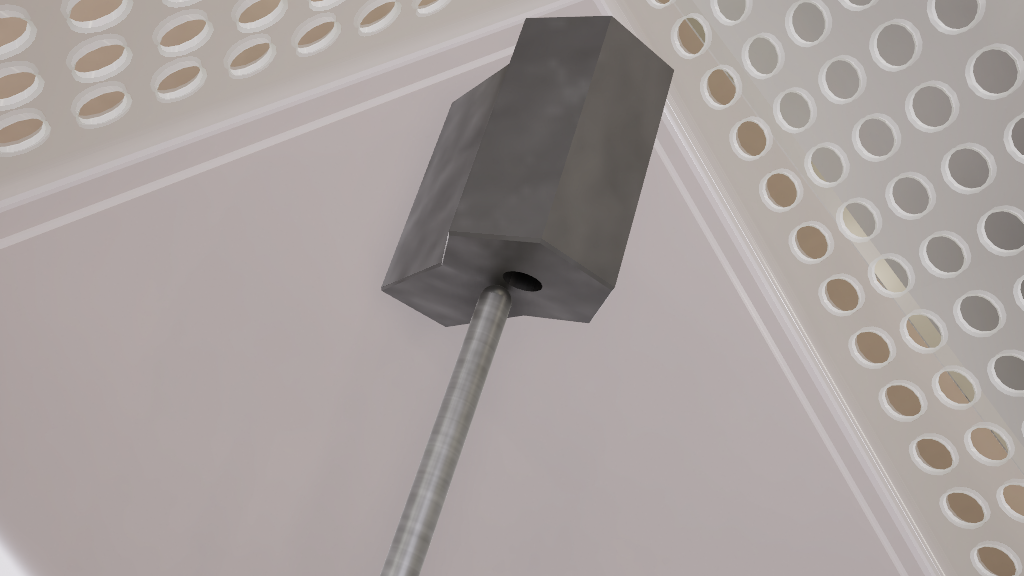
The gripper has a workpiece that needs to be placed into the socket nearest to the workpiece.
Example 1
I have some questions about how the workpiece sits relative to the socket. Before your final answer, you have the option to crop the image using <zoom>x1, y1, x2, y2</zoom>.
<zoom>390, 210, 590, 410</zoom>
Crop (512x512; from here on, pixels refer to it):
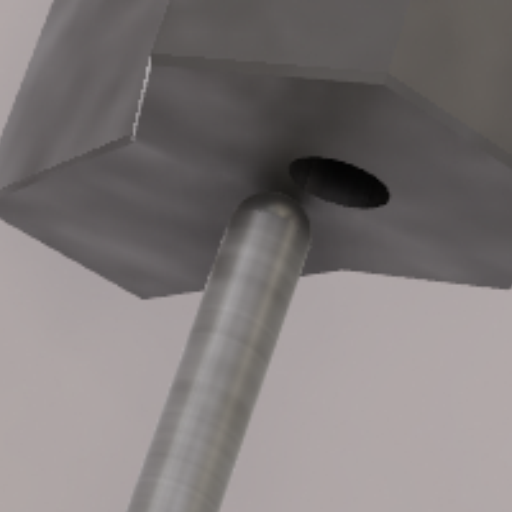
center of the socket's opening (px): [339, 183]
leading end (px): [282, 197]
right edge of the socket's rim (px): [389, 199]
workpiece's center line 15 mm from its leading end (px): [202, 427]
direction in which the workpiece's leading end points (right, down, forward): [0.30, -0.87, 0.40]
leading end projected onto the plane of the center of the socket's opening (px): [282, 195]
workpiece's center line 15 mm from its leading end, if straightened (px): [206, 429]
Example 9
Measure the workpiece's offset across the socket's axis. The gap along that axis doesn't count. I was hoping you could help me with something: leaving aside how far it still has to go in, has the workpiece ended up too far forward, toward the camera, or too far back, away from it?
back
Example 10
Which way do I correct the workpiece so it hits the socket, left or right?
right
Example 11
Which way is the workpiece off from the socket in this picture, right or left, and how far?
Left, 2.9 mm
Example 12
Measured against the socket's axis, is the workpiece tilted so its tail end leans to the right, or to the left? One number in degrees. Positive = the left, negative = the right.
1
